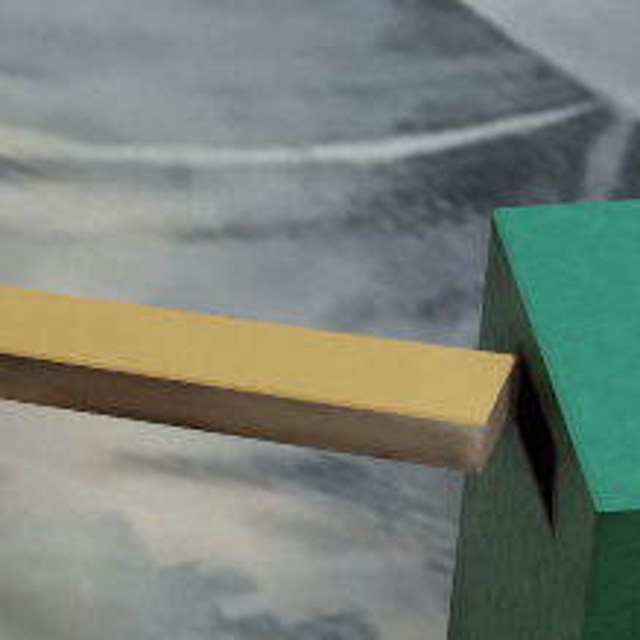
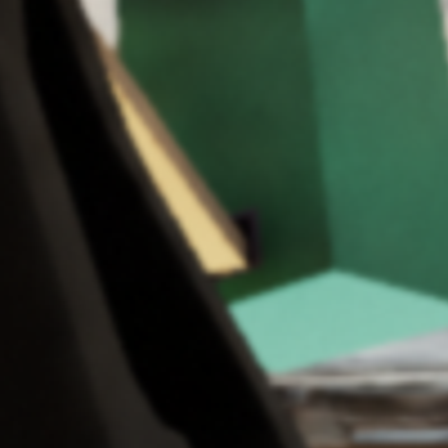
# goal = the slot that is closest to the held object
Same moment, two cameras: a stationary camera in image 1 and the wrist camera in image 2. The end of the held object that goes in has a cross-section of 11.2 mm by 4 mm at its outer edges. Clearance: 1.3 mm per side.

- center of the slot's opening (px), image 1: (537, 439)
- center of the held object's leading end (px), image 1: (499, 413)
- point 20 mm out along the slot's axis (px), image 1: (293, 456)
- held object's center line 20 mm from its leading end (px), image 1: (262, 380)
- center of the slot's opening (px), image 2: (215, 251)
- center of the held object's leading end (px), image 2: (205, 260)
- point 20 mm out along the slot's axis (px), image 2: (101, 221)
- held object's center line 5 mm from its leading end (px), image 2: (193, 244)
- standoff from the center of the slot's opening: 3.1 mm
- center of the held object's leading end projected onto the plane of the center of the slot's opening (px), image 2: (222, 264)
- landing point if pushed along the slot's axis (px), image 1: (536, 410)
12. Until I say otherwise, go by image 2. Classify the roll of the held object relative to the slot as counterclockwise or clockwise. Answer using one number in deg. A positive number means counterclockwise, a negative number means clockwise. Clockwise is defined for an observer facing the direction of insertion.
+3
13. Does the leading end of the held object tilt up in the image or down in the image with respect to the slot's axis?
down
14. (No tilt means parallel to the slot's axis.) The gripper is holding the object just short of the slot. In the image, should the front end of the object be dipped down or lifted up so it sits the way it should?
up
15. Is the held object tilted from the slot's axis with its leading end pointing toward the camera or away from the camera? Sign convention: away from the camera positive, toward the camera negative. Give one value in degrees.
+23
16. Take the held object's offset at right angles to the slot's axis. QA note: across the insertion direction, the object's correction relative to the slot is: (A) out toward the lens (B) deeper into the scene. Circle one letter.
B
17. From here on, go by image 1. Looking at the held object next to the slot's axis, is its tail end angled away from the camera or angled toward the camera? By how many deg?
away, 27°
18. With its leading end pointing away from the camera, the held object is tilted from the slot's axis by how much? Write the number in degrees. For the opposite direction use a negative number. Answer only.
-27
